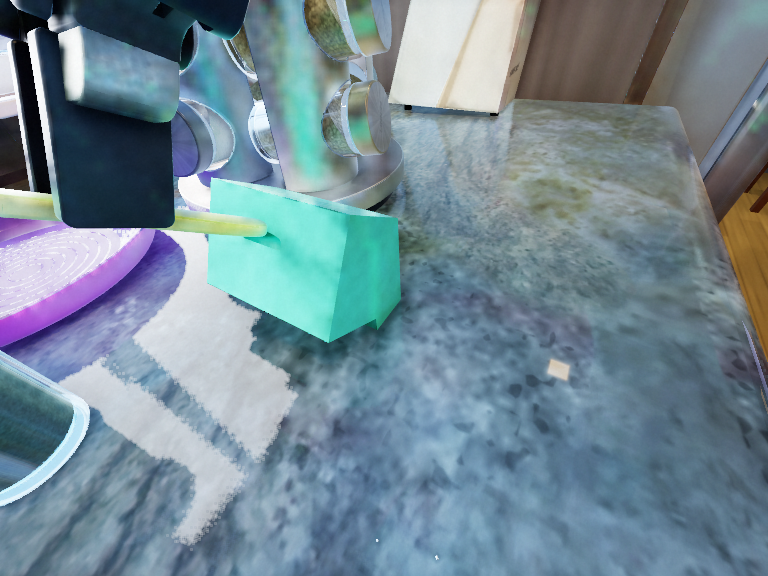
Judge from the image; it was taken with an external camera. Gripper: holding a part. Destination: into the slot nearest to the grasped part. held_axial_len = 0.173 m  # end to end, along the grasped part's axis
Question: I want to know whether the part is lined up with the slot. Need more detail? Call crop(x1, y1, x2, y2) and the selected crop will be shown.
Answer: crop(0, 50, 390, 440)
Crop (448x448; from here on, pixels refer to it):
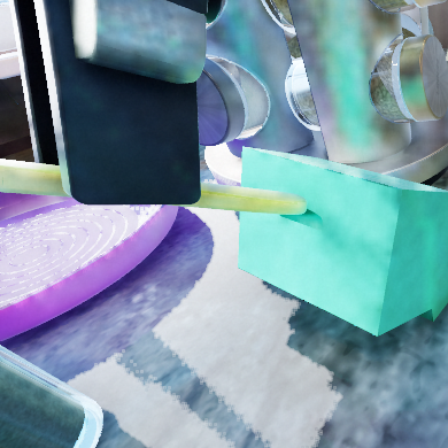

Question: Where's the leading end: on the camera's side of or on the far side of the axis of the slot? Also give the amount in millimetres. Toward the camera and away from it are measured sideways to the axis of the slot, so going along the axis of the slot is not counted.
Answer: 4 mm to the camera's side

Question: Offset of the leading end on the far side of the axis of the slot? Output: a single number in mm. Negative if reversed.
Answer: -4

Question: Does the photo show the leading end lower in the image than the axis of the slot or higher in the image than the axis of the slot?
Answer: higher

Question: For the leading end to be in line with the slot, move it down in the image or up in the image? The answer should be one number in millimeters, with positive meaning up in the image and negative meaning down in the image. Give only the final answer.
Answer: -4

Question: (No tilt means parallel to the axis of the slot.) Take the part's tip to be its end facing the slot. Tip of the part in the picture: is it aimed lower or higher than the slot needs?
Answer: lower

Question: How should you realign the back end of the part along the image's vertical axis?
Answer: Tilt it down

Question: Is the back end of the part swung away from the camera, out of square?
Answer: Yes

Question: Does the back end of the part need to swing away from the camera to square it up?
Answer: No

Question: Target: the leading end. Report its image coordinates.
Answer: (300, 202)

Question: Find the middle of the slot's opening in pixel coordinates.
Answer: (299, 214)

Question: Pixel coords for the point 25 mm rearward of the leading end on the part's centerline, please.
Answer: (227, 195)

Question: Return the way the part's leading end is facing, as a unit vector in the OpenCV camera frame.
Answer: [0.50, -0.10, 0.86]

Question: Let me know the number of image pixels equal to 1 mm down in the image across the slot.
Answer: 2.8

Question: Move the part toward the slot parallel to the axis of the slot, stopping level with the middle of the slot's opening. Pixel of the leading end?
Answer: (306, 202)
